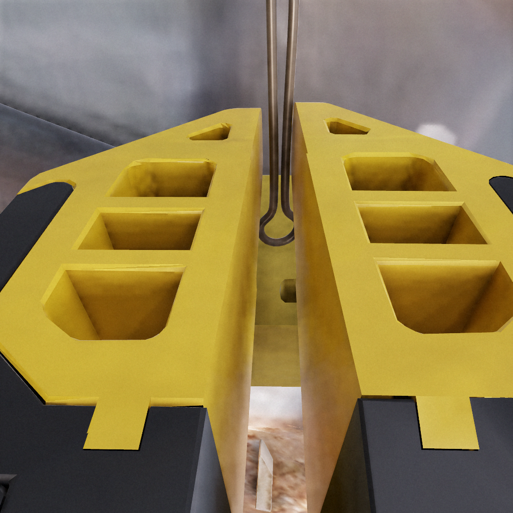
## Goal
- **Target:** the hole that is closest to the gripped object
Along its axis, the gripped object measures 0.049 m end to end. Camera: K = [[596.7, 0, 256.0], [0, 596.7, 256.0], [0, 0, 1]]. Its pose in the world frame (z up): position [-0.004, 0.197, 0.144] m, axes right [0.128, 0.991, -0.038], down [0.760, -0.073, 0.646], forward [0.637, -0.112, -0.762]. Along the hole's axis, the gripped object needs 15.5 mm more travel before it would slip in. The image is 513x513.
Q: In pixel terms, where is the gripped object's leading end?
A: (278, 245)
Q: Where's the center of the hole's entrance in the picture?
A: (309, 290)
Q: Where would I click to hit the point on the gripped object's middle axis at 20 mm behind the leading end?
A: (279, 149)
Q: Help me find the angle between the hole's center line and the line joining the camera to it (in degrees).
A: 28
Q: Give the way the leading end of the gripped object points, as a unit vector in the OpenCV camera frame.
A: [0.01, 0.76, 0.65]
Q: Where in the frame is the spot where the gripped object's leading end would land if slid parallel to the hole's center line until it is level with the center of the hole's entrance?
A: (278, 286)
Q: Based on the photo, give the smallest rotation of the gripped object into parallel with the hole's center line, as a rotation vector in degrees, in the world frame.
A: [2, 18, 0]
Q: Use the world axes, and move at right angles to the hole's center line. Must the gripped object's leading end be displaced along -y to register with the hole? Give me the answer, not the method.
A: No
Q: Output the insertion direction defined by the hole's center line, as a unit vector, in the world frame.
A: [0.94, -0.11, -0.31]
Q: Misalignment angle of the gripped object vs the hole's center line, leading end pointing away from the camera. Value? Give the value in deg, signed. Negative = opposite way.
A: -18
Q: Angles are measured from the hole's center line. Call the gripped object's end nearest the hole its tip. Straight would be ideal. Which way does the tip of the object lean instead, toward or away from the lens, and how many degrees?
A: Toward the lens, 18°
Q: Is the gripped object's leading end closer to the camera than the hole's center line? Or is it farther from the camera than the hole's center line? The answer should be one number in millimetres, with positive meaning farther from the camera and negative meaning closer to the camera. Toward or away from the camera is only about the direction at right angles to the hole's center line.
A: 0.4
